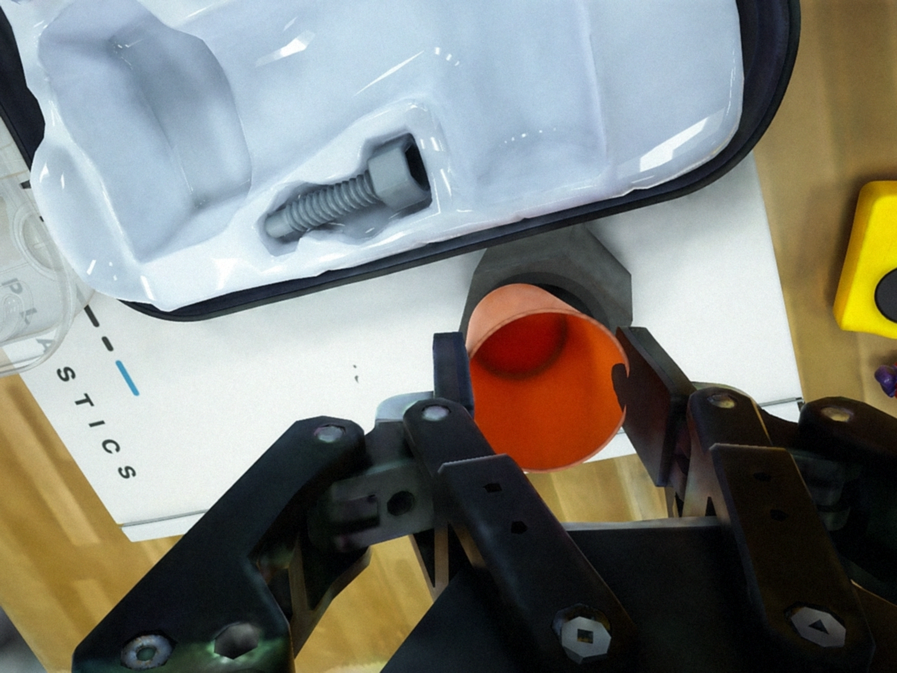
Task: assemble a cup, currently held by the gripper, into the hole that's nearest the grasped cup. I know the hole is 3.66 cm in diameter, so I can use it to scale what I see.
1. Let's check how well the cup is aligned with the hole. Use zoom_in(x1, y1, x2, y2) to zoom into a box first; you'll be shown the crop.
zoom_in(430, 230, 780, 580)
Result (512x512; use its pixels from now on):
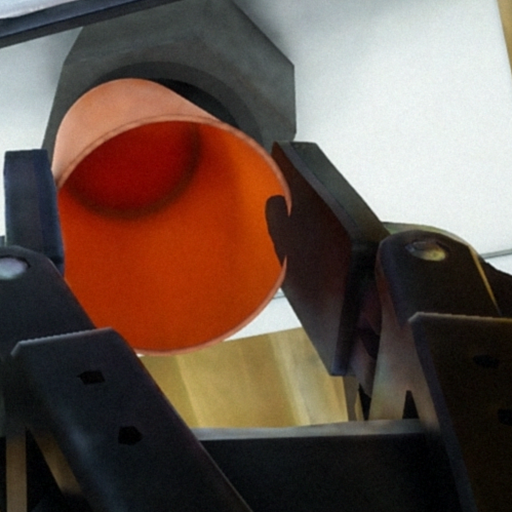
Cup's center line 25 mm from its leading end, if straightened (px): (109, 204)
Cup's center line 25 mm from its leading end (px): (145, 186)

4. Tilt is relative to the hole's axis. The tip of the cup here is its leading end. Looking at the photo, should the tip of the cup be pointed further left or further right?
It should be pointed further right.

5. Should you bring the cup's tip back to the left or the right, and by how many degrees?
The right, 13°

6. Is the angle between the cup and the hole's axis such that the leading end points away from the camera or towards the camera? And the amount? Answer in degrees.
12° away

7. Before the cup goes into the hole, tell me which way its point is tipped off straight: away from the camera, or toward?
Away
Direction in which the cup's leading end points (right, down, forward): [-0.04, -0.29, 0.96]
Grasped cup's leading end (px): (126, 148)
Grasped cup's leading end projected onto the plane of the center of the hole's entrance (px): (131, 134)
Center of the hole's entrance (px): (158, 158)
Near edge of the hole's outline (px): (181, 81)
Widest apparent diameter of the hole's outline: 172 px
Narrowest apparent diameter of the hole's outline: 153 px

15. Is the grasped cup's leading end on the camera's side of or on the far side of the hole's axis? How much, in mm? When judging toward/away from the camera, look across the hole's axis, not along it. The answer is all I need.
4 mm to the camera's side
